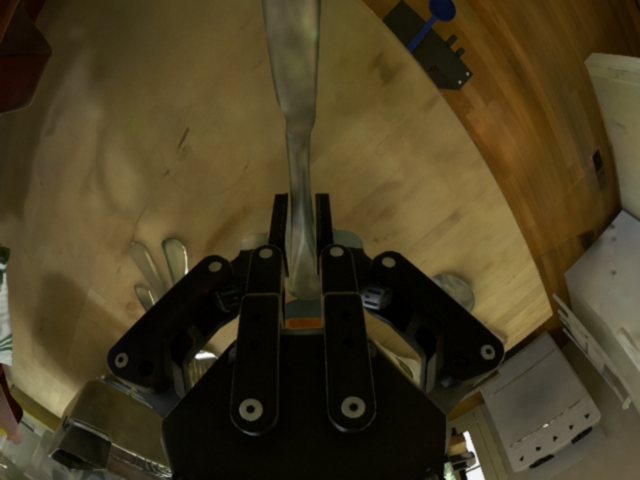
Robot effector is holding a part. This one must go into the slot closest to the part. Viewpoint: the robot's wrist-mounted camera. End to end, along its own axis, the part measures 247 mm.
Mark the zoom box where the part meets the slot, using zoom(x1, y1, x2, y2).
zoom(220, 180, 410, 370)
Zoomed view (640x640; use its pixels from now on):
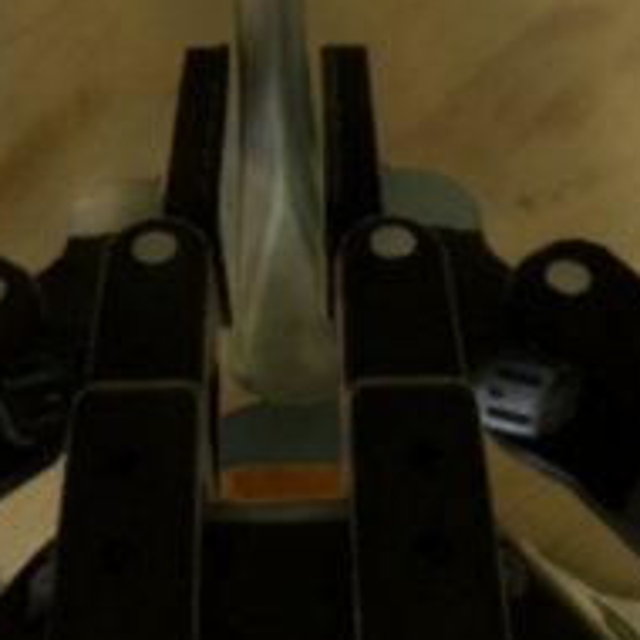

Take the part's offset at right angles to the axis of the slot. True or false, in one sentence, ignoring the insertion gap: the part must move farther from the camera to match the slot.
False, it must not move farther from the camera.

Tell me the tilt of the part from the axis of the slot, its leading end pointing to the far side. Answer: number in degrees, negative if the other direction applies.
+12

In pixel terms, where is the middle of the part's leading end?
x=296, y=400

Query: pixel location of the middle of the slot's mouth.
x=301, y=481

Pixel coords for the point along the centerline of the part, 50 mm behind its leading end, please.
x=282, y=221

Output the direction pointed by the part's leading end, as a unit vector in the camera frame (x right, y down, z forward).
[0.01, 0.75, 0.67]

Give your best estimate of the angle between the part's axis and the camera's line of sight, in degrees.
37°

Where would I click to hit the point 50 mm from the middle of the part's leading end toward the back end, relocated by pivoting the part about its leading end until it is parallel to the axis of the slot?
x=285, y=186

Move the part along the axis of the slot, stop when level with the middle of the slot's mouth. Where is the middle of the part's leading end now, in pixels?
x=298, y=443
